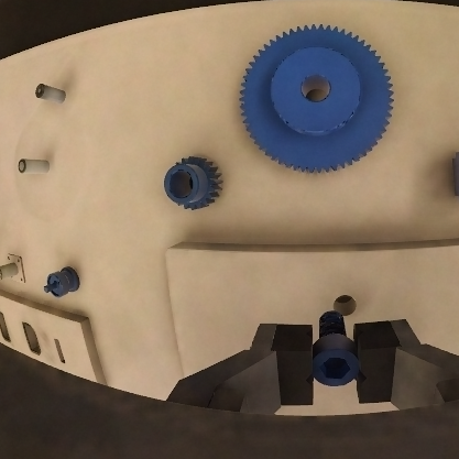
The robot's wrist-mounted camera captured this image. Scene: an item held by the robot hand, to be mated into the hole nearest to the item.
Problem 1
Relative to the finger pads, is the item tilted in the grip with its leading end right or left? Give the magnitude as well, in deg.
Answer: right, 1°

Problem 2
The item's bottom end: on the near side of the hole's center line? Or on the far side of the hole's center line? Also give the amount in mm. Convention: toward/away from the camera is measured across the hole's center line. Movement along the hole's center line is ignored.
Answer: near side, 4.9 mm

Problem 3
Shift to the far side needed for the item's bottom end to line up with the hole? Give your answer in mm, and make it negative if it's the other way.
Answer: 4.9

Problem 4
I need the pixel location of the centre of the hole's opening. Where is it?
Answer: (344, 305)

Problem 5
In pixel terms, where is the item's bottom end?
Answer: (331, 320)

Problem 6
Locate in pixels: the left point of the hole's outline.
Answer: (333, 307)

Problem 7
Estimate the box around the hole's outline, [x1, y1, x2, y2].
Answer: [333, 295, 355, 315]

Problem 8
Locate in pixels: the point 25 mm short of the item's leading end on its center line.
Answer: (334, 361)

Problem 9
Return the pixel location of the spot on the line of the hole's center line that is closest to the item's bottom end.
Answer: (349, 331)

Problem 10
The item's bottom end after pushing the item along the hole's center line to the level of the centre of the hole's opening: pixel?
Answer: (329, 296)
